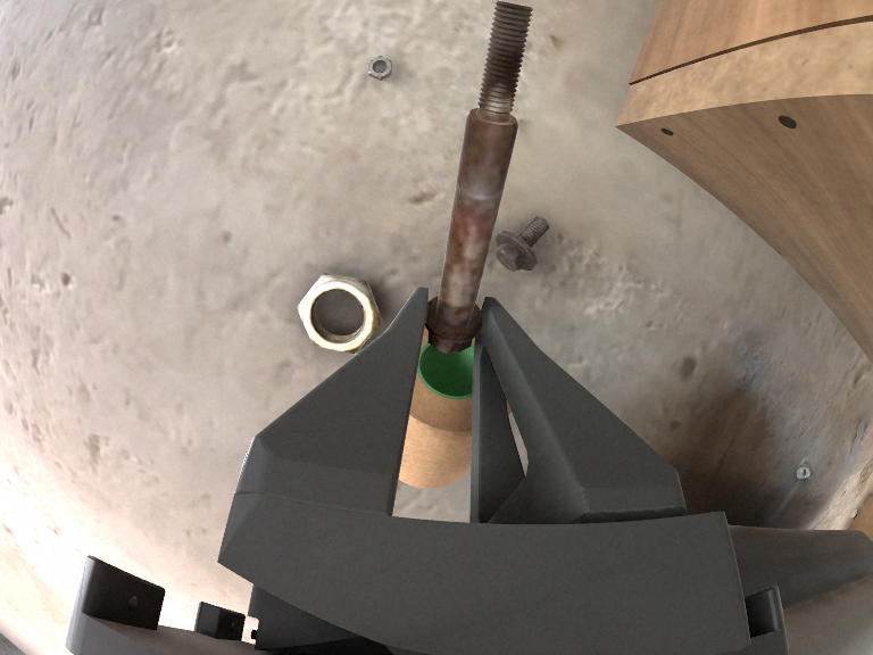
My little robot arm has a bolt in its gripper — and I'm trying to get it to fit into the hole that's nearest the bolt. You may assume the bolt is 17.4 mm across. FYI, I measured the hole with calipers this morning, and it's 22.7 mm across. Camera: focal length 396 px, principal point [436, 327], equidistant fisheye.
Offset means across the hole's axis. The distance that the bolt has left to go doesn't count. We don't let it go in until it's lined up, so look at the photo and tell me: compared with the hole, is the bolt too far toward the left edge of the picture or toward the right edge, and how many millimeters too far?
Toward the left edge, 4.4 mm

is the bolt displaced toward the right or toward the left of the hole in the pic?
toward the left

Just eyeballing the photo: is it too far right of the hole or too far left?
It's too far left.

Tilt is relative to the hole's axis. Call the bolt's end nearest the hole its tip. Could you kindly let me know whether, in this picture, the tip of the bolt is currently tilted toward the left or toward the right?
The tip is tilted toward the right.

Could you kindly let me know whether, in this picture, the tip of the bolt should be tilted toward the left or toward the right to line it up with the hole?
The tip should be tilted toward the left.
